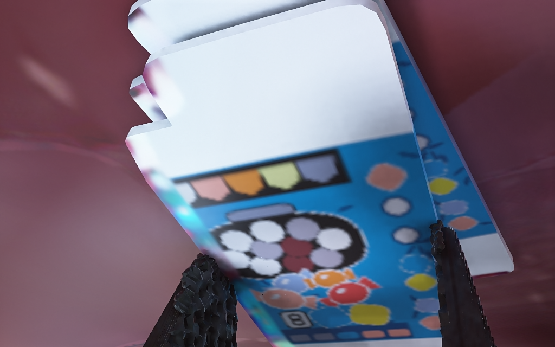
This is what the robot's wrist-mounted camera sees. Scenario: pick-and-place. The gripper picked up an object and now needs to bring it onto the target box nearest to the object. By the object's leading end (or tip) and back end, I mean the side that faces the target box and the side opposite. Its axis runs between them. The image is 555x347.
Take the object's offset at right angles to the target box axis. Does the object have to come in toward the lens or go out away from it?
in

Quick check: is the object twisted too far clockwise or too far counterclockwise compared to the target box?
clockwise

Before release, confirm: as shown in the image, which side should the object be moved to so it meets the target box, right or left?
Right

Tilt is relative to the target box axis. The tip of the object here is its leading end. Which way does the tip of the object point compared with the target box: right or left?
Right

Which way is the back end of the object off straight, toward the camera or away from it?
Toward the camera, by 8.5°.
